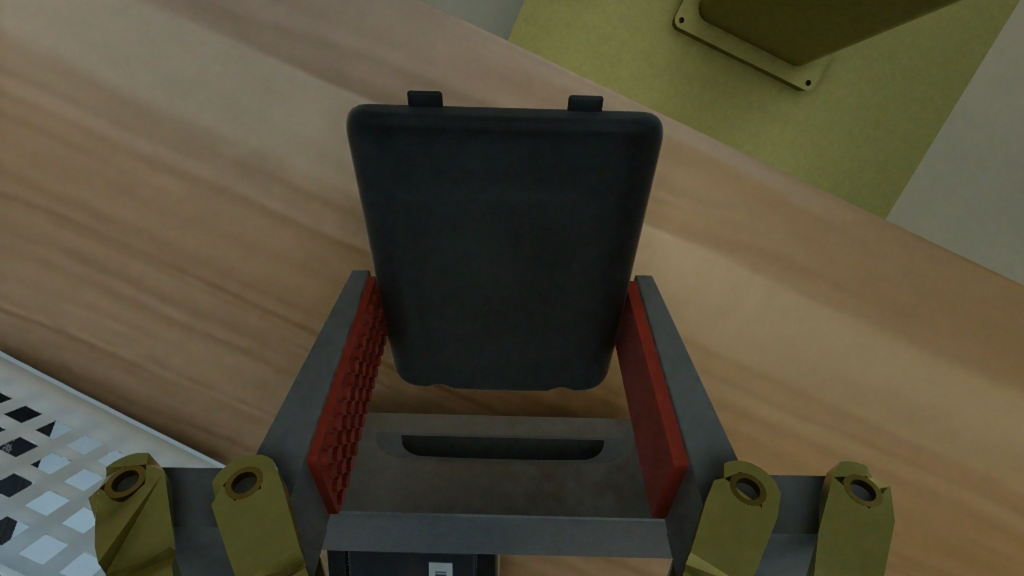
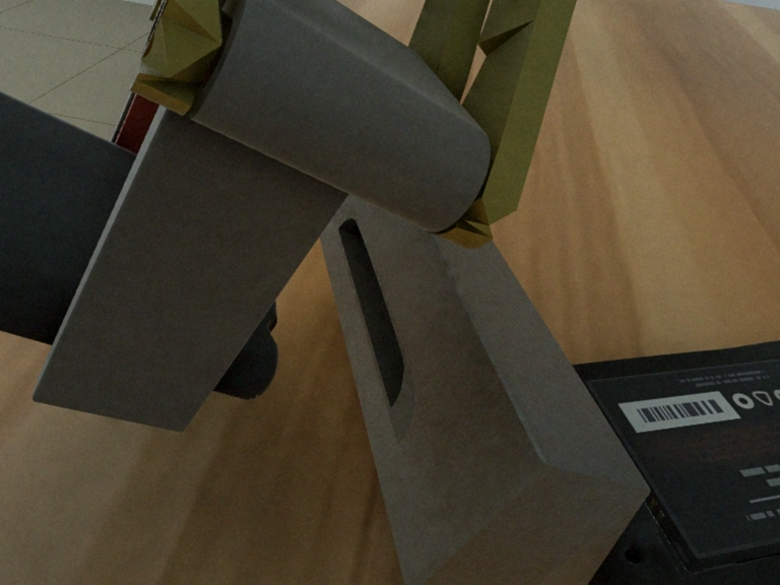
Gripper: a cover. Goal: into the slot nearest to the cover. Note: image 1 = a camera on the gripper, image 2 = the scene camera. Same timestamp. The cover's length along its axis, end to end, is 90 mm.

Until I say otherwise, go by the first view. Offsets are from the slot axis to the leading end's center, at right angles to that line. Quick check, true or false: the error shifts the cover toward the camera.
False
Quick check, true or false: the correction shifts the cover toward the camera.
True
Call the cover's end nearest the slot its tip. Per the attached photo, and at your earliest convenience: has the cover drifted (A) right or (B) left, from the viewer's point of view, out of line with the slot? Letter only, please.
B
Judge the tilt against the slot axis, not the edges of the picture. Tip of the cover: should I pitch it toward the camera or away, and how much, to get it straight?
Toward, 3°
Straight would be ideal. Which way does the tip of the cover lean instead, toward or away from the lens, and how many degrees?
Away from the lens, 3°
